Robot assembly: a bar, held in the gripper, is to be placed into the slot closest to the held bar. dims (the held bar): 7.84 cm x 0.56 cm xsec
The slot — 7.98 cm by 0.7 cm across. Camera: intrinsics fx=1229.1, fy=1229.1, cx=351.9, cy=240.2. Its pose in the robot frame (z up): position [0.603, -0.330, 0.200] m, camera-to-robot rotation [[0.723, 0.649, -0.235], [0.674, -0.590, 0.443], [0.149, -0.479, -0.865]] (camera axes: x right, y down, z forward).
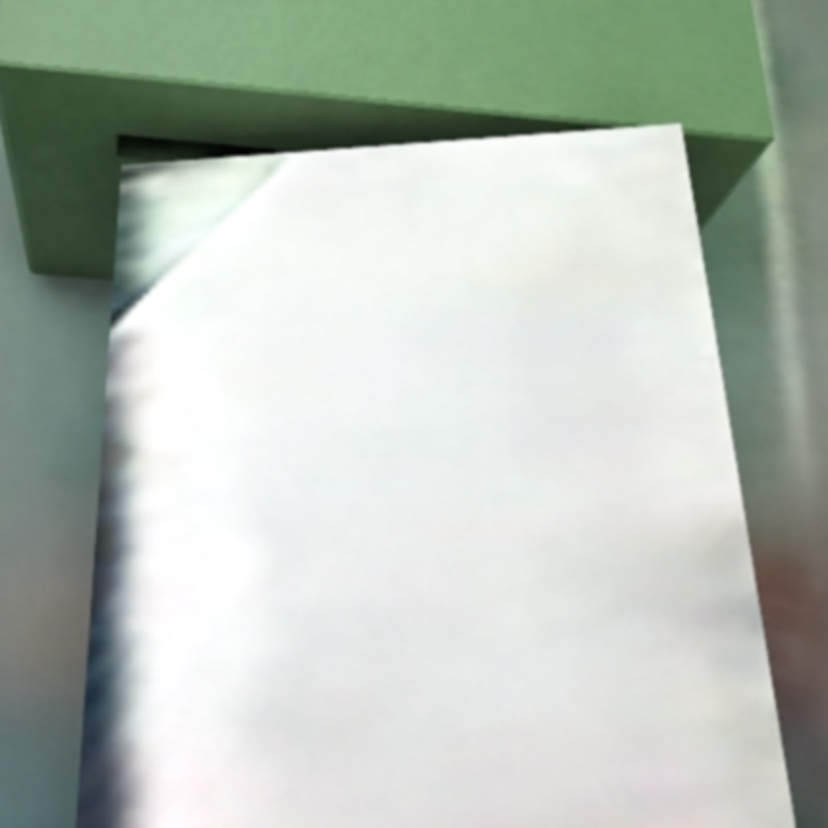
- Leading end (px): [397, 154]
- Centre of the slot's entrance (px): [381, 172]
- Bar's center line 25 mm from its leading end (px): [404, 317]
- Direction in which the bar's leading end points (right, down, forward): [-0.02, -0.90, 0.44]
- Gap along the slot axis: 4.2 mm
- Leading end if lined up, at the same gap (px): [381, 195]
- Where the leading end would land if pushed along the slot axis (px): [397, 129]
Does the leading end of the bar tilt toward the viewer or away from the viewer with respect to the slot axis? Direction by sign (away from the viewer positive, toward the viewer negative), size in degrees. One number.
-3
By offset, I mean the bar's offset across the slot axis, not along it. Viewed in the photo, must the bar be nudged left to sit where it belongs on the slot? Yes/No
Yes
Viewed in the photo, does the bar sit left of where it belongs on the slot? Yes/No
No
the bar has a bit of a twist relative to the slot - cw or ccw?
ccw
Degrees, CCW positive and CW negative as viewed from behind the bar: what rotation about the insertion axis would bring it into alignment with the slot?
-14°
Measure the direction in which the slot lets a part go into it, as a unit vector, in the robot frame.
[-0.66, 0.75, 0.00]
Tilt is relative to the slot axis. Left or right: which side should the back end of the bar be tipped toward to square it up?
Left
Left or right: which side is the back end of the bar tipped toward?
Right
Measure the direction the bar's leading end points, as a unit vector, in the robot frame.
[-0.70, 0.71, 0.05]
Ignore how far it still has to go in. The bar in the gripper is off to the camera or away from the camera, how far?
To the camera, 11.4 mm.
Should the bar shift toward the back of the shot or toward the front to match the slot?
Toward the back
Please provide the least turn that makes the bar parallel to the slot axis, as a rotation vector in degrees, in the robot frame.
[-2, -2, -3]
